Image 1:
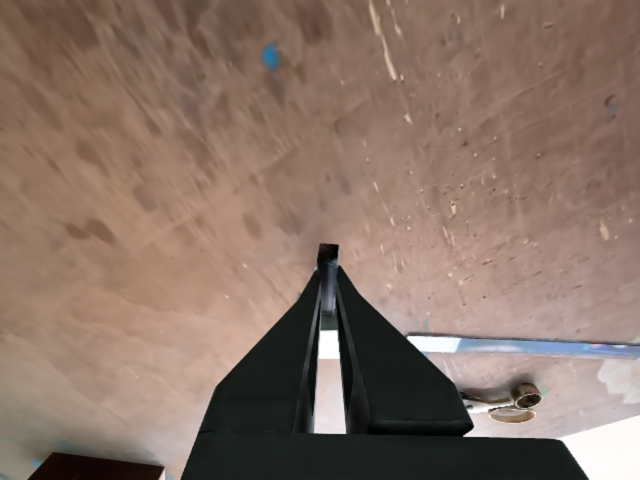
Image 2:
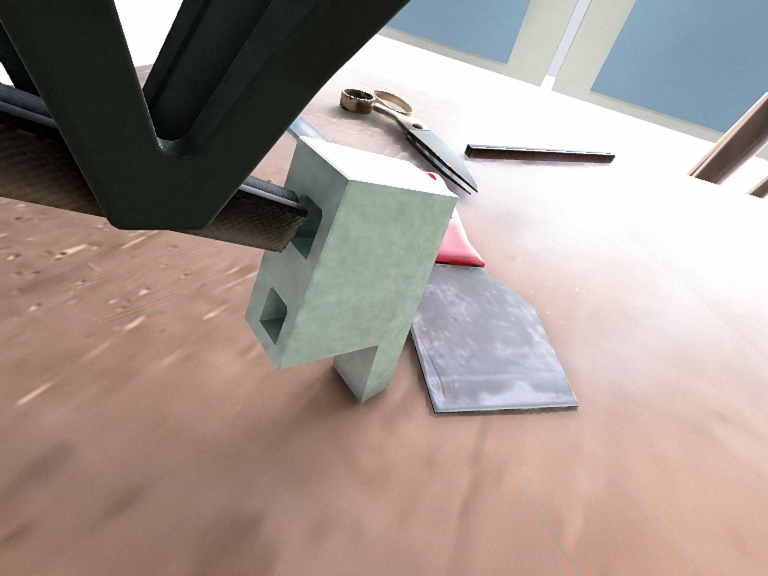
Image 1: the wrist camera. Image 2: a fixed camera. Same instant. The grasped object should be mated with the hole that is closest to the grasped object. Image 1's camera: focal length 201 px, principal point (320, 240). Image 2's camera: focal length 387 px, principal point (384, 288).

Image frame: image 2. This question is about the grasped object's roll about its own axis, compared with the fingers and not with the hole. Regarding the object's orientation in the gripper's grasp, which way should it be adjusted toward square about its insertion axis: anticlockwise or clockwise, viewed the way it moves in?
Anticlockwise

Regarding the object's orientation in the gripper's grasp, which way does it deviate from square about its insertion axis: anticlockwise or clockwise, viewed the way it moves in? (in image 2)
Clockwise

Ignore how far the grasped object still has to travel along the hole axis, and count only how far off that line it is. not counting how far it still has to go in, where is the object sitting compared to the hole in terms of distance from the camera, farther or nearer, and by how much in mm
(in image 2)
farther, 1.3 mm

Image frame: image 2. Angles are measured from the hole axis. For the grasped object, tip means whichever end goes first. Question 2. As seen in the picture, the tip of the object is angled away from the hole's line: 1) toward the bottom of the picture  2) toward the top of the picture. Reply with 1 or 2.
1

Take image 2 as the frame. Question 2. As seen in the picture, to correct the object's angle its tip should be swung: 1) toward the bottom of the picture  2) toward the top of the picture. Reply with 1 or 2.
2

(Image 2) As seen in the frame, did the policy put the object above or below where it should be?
Above

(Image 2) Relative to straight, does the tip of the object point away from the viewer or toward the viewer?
away

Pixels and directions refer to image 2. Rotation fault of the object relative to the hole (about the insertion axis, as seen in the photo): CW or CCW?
CW
